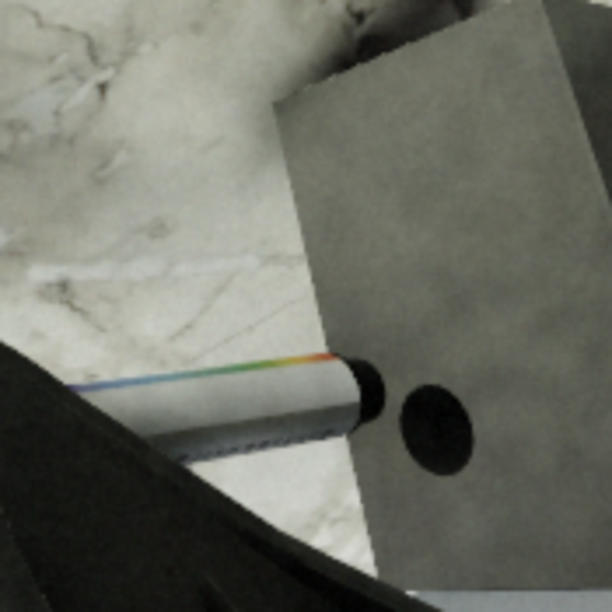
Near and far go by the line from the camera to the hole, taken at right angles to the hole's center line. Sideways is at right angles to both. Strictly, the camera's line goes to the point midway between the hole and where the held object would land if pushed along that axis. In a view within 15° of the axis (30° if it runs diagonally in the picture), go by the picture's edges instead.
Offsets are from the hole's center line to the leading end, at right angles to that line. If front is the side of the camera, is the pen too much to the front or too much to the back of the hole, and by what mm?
Too much to the front, 3.2 mm.

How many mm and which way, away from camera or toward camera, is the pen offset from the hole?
3.2 mm toward the camera.

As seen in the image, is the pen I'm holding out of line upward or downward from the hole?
upward
